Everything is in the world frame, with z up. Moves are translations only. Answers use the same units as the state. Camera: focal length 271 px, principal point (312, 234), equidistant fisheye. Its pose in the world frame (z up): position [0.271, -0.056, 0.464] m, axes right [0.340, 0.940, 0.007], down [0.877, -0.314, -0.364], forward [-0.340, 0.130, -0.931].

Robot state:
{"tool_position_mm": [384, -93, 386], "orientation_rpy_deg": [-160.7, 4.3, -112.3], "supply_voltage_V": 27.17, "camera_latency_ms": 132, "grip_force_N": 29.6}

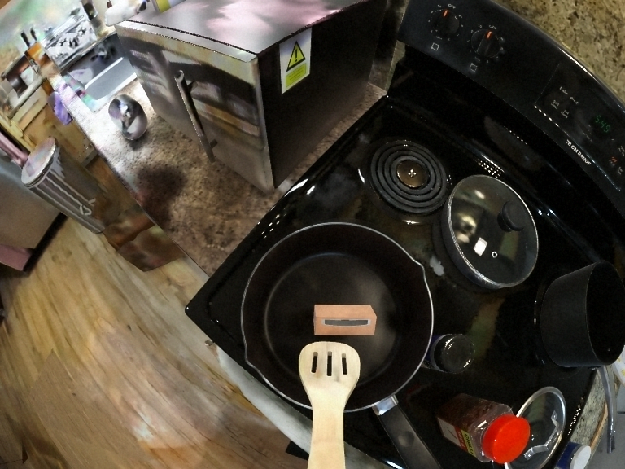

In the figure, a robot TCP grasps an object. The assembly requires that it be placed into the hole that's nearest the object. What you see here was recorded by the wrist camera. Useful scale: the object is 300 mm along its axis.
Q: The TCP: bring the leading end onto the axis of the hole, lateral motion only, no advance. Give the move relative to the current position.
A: [-14, 23, 12]
